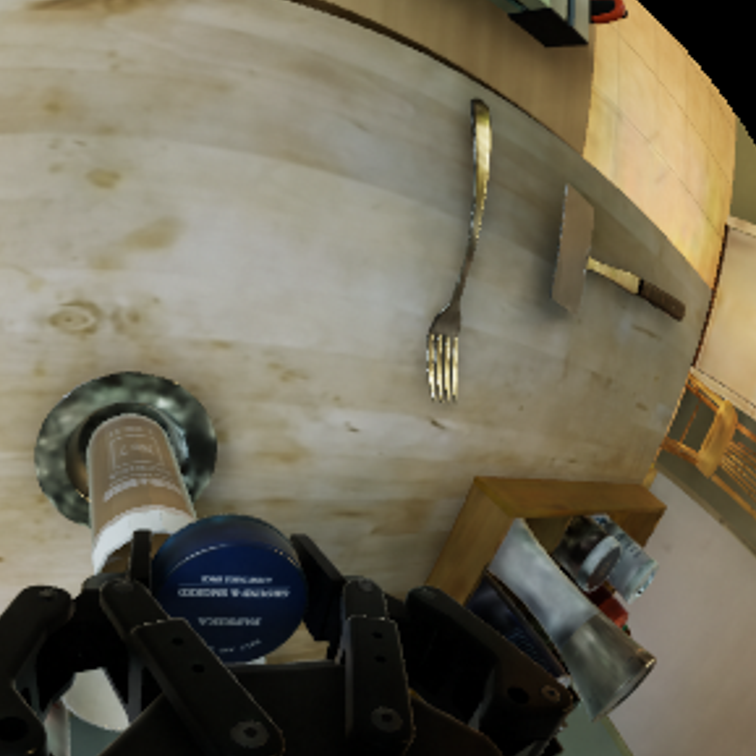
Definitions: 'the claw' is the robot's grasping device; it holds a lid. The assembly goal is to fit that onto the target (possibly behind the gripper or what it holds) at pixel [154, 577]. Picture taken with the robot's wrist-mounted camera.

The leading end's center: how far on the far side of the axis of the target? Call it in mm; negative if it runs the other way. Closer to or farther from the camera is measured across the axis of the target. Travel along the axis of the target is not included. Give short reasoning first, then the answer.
Leading end at [224, 581], target at [154, 577]
Gap along the axis ≈ 22.0 mm
Pushed straight on, it lands at [208, 541]
Its miss has a component of 19.1 px toward the camera
Scale that way ≈ 1.96 px/mm
Offset = 19.1 / 1.96 = 9.7 mm
Final answer: -9.7

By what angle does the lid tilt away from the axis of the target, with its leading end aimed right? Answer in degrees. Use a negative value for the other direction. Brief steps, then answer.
Leading end at [224, 581]
10 mm back along its center line: [228, 599]
If it were straight, that would be at [232, 602]
The difference has a component of 2.9 px left
At about 3.11 px/mm, that's 2.9 / 3.11 = 0.9 mm
Its back end leans asin(0.9 / 10) = 5° that way, so its leading end points right
Final answer: 5

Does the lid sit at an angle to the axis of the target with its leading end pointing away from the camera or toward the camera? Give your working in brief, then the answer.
Leading end at [224, 581]
10 mm back along its center line: [228, 599]
If it were straight, that would be at [232, 602]
The difference has a component of 3.3 px toward the camera
At about 2.04 px/mm, that's 3.3 / 2.04 = 1.6 mm
Its back end leans asin(1.6 / 10) = 9° that way, so its leading end points away from the camera
Final answer: away

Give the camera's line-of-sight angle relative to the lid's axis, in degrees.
37°

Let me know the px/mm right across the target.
2.6
